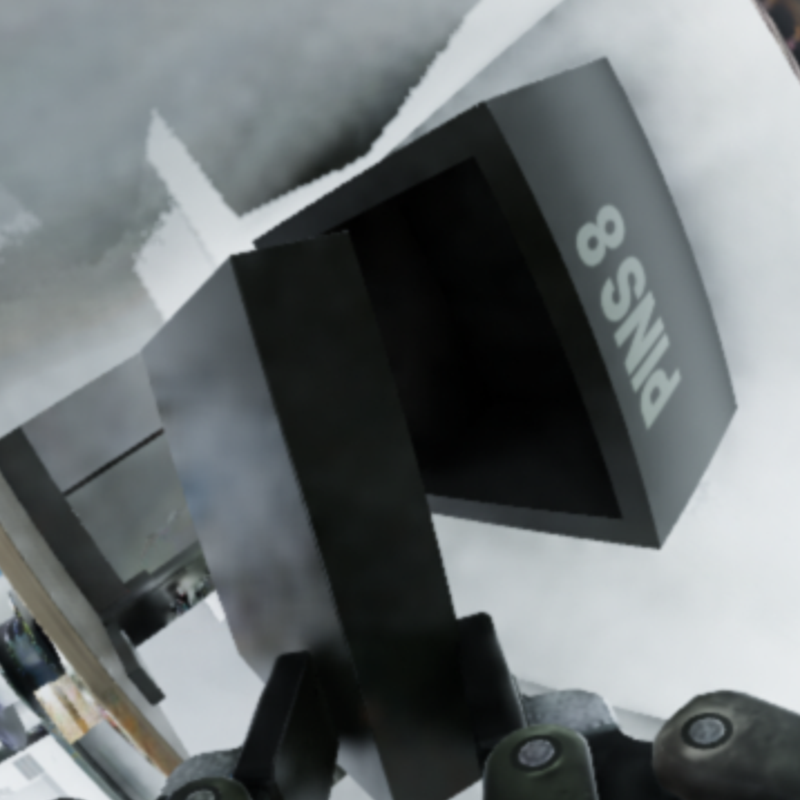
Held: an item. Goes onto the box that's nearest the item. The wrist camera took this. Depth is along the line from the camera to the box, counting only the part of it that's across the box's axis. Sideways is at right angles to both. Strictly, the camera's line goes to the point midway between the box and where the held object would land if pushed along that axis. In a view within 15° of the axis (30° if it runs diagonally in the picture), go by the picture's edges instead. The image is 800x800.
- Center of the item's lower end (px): [310, 509]
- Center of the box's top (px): [433, 371]
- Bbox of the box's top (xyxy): [253, 100, 662, 551]
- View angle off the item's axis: 70°

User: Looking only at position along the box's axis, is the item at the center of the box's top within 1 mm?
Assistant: No
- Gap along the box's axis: 43 mm
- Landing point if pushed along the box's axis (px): [433, 408]
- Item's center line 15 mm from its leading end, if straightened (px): [259, 548]

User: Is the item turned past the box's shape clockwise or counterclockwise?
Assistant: counterclockwise

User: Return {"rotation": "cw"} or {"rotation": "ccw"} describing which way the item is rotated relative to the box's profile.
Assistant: {"rotation": "ccw"}

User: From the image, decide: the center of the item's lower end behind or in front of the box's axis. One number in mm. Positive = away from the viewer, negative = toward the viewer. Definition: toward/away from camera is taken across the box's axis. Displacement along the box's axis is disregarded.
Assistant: 10

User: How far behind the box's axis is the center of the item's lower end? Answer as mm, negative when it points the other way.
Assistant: 10

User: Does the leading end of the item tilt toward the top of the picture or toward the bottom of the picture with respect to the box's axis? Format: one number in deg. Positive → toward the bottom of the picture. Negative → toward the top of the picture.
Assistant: 16
